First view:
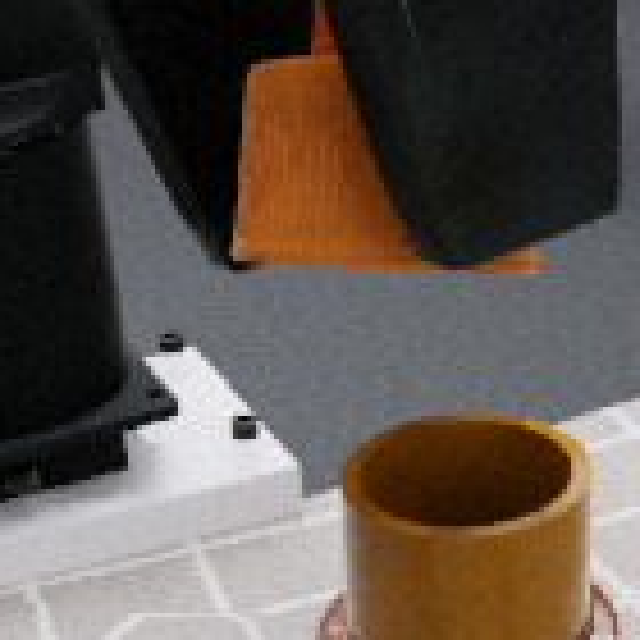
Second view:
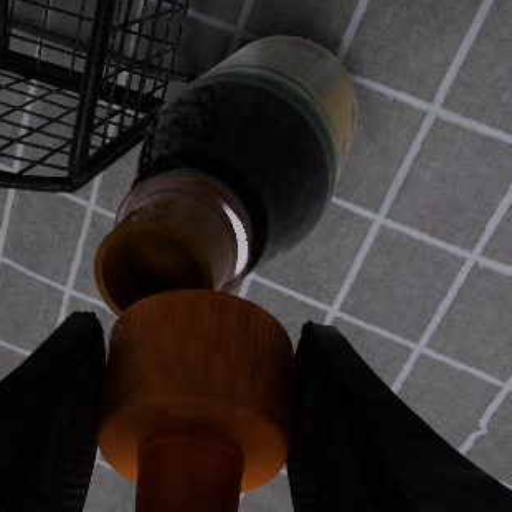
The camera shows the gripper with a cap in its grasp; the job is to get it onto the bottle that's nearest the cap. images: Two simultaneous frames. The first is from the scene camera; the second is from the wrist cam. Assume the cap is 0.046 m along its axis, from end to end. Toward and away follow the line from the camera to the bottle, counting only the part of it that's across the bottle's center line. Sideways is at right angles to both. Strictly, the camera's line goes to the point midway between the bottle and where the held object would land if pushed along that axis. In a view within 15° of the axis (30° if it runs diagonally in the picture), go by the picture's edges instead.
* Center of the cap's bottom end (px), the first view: [385, 266]
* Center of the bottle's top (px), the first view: [465, 471]
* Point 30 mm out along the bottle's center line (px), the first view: [452, 176]
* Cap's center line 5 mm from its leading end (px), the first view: [386, 216]
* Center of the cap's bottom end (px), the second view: [200, 350]
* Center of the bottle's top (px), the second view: [152, 279]
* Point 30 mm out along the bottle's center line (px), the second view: [88, 363]
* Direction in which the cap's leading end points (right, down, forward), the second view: [0.07, -0.68, 0.73]
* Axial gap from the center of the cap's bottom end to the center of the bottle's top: 17 mm
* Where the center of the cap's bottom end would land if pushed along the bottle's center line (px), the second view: [224, 304]
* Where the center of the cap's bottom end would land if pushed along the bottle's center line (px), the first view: [394, 414]
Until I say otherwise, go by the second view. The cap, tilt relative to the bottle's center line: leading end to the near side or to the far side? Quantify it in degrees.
Near side, 10.8 degrees
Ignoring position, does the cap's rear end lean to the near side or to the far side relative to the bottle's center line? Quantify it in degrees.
Far side, 10.8 degrees
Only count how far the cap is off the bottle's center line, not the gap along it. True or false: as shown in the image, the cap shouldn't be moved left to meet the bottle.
False
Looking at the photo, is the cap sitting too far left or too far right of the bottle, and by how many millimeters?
Too far right, 15 mm
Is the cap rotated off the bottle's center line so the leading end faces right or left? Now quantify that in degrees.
Left, 18.3 degrees
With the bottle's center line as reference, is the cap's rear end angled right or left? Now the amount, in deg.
Right, 18.3 degrees
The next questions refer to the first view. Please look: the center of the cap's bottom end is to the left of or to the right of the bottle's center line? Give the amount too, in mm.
Left, 7 mm
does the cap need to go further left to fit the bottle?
no
